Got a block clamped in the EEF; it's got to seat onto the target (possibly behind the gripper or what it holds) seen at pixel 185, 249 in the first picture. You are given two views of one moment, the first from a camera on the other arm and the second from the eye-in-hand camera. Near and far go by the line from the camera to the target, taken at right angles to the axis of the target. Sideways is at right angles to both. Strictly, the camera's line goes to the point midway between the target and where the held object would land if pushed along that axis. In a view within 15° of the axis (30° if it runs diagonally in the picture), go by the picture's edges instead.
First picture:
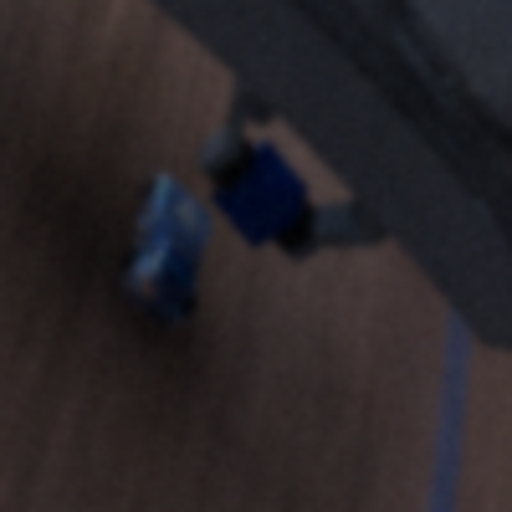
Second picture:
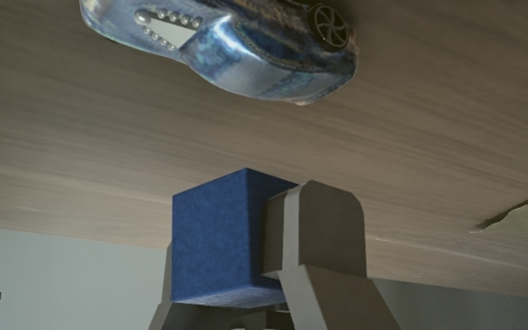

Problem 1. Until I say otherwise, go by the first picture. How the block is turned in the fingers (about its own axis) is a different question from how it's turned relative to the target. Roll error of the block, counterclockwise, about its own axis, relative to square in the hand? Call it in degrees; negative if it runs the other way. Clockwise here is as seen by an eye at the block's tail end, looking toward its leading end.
-9
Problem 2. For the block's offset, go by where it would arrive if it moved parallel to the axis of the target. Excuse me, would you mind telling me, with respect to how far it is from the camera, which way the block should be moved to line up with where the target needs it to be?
Nearer the camera
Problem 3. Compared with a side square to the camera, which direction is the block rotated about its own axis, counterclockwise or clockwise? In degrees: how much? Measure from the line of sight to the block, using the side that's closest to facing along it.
Hard to tell from this view: somewhere between 3° counterclockwise and 38° counterclockwise. I'd look again from closer, or from another side.
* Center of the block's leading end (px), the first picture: (240, 208)
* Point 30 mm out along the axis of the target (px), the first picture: (232, 216)
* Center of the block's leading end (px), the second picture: (245, 192)
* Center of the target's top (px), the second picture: (256, 82)
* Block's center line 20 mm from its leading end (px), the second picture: (249, 277)
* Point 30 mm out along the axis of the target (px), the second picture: (259, 190)
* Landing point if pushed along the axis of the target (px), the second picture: (243, 74)
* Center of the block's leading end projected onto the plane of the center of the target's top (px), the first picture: (190, 243)
